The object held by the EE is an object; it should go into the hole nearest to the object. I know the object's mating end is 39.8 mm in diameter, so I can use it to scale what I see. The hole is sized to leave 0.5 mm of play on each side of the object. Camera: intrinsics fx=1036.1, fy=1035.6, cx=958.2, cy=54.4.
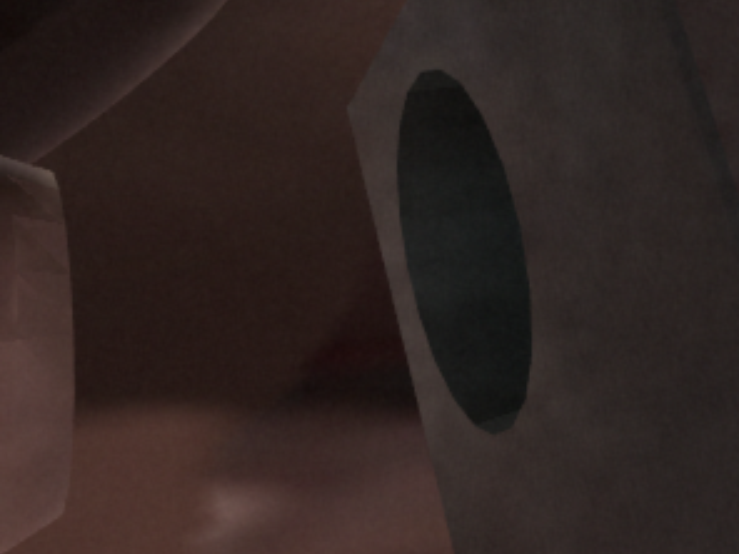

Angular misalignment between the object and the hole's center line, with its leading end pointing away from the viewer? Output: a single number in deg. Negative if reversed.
3.6
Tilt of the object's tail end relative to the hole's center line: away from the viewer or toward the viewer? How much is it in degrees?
toward, 3.6°
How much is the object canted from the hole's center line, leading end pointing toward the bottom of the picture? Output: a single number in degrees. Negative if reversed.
5.7
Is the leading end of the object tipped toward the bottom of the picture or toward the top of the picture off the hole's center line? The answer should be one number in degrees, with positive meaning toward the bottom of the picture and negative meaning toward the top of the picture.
5.7
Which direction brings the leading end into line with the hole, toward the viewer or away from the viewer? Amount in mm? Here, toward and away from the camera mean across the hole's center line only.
toward, 23.6 mm
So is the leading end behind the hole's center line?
yes
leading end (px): (51, 340)
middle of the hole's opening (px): (456, 250)
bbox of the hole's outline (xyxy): [397, 69, 531, 434]
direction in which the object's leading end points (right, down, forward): [0.69, 0.00, 0.72]
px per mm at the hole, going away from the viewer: 2.9
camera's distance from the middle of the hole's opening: 13.0 cm
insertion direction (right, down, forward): [0.71, -0.11, 0.69]
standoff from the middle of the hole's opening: 33.6 mm
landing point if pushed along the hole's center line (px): (398, 261)
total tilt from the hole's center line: 6.8°
